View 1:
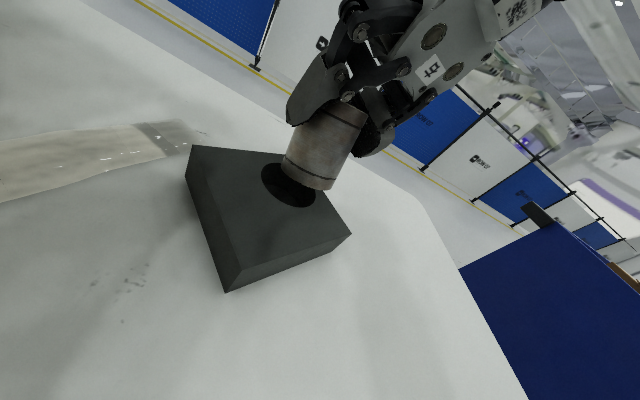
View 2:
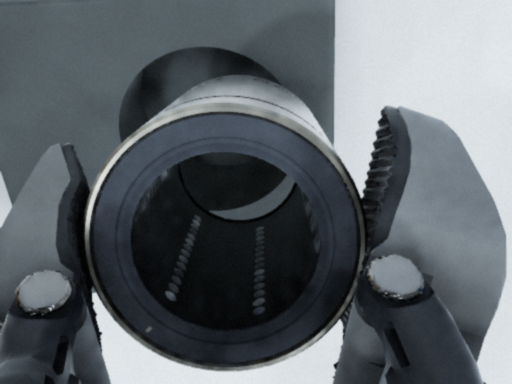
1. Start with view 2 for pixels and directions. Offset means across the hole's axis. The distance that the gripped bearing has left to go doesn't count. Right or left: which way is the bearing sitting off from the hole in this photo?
right
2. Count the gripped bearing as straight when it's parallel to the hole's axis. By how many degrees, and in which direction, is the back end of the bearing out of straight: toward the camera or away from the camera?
17°, toward the camera
